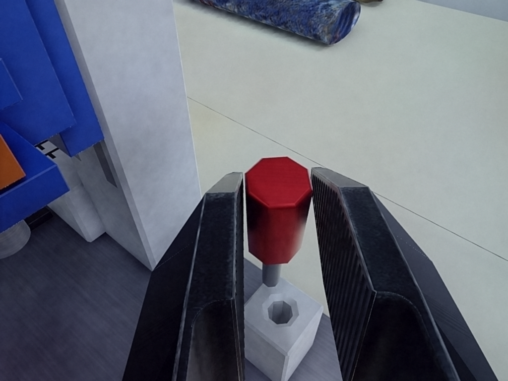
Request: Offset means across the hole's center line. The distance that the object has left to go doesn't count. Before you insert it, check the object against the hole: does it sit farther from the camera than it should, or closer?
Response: Farther
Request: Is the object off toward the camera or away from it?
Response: away
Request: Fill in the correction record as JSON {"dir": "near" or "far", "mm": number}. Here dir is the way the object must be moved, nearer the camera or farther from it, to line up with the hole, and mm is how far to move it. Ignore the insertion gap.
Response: {"dir": "near", "mm": 5.6}
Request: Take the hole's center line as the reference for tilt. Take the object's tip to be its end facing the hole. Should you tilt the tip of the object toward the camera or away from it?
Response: toward
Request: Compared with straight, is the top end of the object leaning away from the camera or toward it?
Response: Toward
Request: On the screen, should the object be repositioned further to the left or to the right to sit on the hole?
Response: It should be repositioned further to the right.
